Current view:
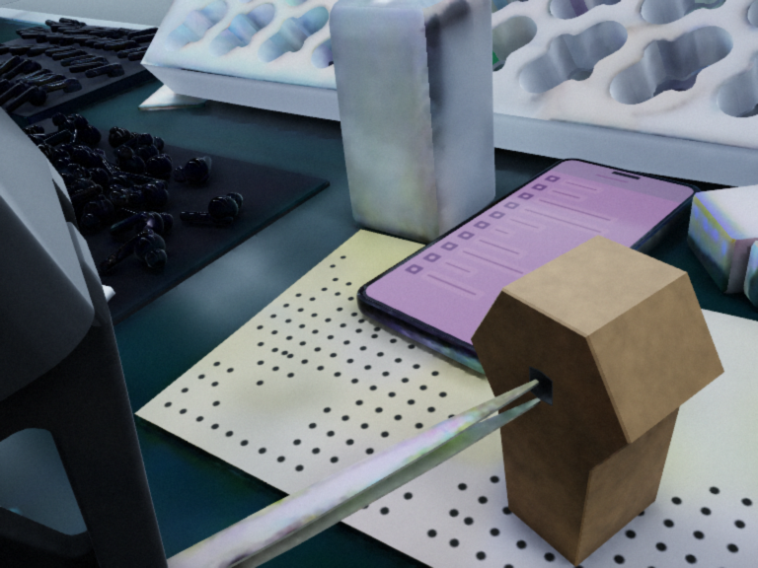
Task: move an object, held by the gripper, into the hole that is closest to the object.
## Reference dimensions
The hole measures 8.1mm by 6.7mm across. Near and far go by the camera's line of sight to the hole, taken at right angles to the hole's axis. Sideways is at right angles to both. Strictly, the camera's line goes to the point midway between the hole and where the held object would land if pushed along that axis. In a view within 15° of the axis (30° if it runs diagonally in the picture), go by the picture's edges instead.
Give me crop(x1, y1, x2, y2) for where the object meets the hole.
crop(400, 310, 590, 500)
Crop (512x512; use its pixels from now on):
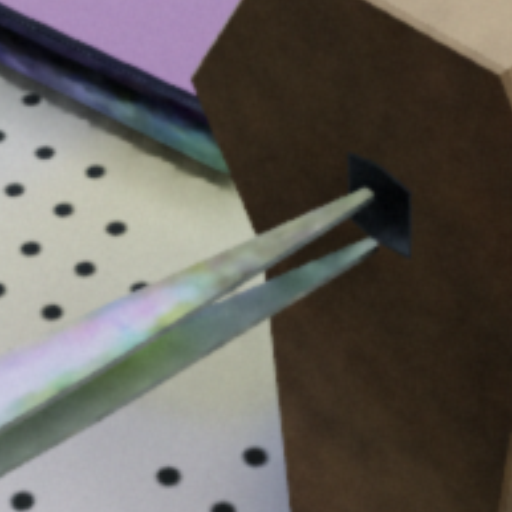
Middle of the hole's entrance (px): [379, 205]
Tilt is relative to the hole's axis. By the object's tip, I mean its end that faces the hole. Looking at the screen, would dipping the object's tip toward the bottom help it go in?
No
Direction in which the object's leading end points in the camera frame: [0.87, -0.37, 0.31]
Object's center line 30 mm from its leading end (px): [70, 376]
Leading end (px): [373, 218]
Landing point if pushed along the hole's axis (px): [385, 210]
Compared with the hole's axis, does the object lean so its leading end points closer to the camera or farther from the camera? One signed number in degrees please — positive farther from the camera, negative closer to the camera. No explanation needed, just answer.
-7
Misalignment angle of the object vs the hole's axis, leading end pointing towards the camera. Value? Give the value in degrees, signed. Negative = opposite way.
7
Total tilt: 8 degrees
